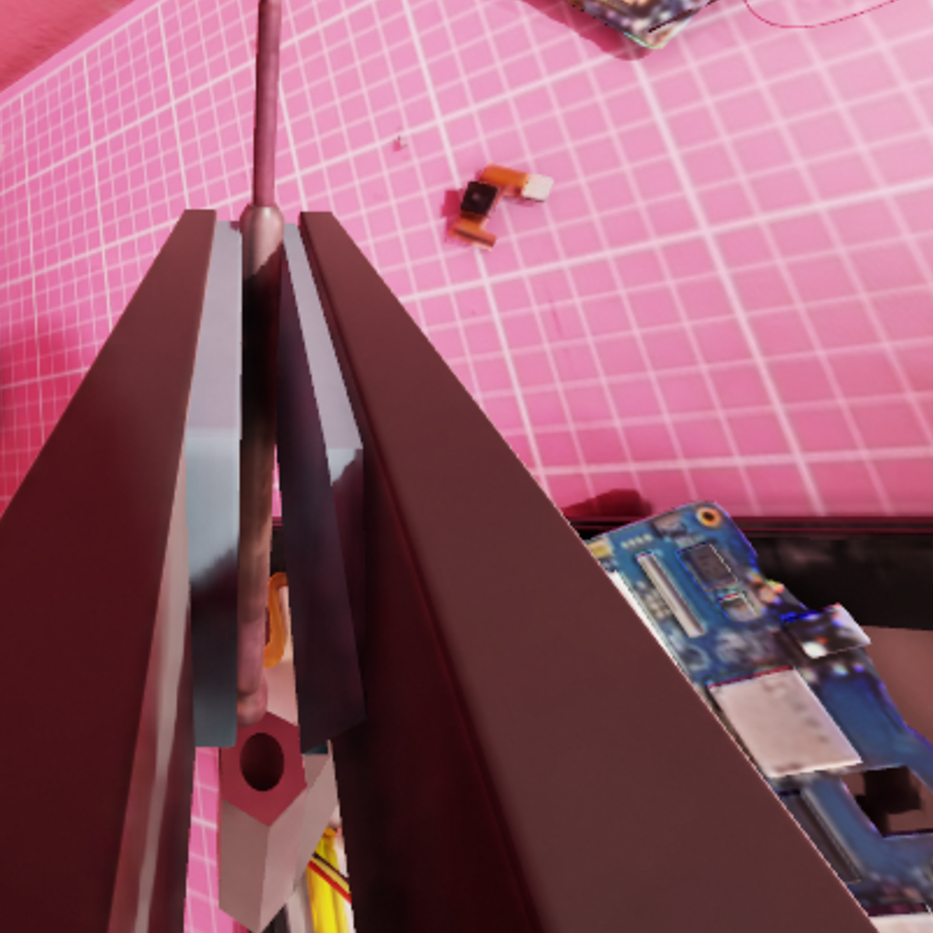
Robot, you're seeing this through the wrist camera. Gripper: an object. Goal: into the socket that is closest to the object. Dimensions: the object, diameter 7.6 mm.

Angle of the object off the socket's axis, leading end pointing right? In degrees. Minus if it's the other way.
1
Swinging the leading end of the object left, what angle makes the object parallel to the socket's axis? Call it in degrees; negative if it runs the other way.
1
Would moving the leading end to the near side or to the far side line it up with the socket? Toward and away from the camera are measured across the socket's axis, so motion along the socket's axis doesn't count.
far side
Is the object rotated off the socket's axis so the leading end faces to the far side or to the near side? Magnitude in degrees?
4° to the near side
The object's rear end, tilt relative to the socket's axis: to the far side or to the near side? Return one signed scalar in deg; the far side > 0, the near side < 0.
4
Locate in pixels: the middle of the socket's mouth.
(262, 760)
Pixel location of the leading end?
(244, 701)
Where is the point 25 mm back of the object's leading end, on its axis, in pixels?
(248, 586)
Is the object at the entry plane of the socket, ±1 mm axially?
no
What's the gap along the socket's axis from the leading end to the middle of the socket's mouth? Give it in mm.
28.9 mm
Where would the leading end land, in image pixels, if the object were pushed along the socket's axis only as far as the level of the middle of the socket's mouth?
(238, 795)
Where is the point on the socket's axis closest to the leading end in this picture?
(269, 667)
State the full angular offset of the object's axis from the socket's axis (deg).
4
